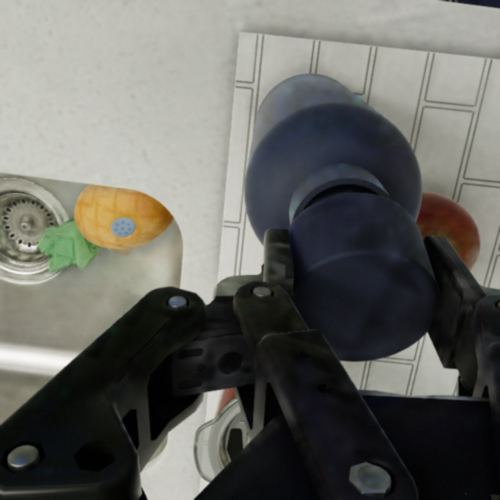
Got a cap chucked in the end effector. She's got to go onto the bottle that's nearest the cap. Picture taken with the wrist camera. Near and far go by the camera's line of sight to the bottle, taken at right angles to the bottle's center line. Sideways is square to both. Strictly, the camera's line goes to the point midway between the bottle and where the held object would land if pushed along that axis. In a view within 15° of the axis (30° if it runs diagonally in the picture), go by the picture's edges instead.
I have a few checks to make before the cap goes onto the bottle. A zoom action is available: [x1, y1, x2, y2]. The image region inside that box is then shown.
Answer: [200, 90, 460, 350]
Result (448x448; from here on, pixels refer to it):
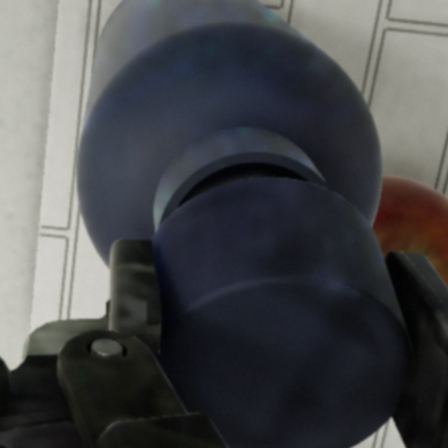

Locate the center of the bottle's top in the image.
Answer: (250, 243)

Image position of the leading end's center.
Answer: (259, 274)

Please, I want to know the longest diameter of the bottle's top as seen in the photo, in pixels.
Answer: 191 px

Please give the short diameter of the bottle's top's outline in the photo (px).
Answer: 176 px

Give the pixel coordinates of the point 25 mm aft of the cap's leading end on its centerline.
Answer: (274, 372)

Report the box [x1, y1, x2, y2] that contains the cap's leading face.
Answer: [140, 174, 379, 359]

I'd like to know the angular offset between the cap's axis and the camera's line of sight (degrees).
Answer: 39°

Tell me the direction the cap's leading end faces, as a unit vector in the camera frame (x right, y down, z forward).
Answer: [0.04, -0.63, 0.78]

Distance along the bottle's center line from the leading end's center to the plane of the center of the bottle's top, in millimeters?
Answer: 15 mm

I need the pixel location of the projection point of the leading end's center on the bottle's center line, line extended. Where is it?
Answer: (261, 272)

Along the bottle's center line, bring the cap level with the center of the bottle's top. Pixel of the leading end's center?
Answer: (248, 245)

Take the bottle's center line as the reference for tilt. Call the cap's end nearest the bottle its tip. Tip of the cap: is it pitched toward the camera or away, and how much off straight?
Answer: Toward, 16°

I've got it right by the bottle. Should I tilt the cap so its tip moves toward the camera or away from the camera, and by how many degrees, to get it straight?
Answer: Tip away from the camera, 16°

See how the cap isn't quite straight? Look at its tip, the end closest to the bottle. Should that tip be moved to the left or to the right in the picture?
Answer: Left
